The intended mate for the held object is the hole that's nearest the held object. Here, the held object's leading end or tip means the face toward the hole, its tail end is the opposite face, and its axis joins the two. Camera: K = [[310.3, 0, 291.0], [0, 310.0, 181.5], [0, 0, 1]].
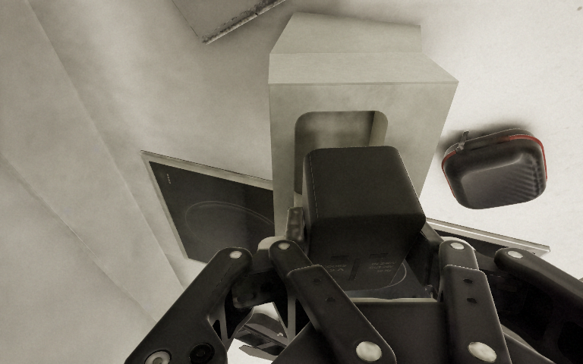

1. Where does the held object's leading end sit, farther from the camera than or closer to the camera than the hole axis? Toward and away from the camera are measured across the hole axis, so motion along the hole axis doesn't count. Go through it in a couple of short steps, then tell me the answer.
Leading end at [343, 195], hole at [336, 171]
Gap along the axis ≈ 12.6 mm
Pushed straight in, it lands at [340, 181]
Its miss has a component of 10.7 px farther from the camera
Scale that way ≈ 1.32 px/mm
Offset = 10.7 / 1.32 = 8.1 mm
So: Farther

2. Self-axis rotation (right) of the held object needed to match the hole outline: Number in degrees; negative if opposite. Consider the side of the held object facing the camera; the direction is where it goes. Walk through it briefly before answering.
Across its leading end, its midline runs from [301, 197] to [385, 193]
Matched to the hole, that would run from [301, 197] to [385, 194]
So it's rolled about 1° left
So: +1

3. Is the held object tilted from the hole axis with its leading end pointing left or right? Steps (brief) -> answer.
Leading end at [343, 195]
30 mm back along its center line: [353, 241]
If it were straight, that would be at [354, 235]
The difference has a component of 2.2 px left
At about 2.03 px/mm, that's 2.2 / 2.03 = 1.1 mm
Its tail end leans asin(1.1 / 30) = 2° that way, so its leading end points right
So: Right

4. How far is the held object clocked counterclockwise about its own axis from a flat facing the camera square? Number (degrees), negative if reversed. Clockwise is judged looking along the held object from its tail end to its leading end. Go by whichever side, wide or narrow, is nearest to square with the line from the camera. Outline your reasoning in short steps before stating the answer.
Across its leading end, its midline runs from [301, 197] to [385, 193]
Square to the camera, that would run from [302, 203] to [386, 187]
So it's rolled about 14° clockwise
So: -14

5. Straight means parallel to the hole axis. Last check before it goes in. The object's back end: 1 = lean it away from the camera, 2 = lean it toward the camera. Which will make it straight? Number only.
2

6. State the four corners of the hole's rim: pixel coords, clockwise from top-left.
[294, 111], [391, 110], [367, 217], [293, 219]

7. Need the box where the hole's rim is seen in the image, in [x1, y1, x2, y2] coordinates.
[293, 110, 391, 219]

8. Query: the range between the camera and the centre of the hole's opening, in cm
18.3 cm

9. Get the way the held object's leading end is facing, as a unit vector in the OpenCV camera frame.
[-0.05, -0.75, 0.66]
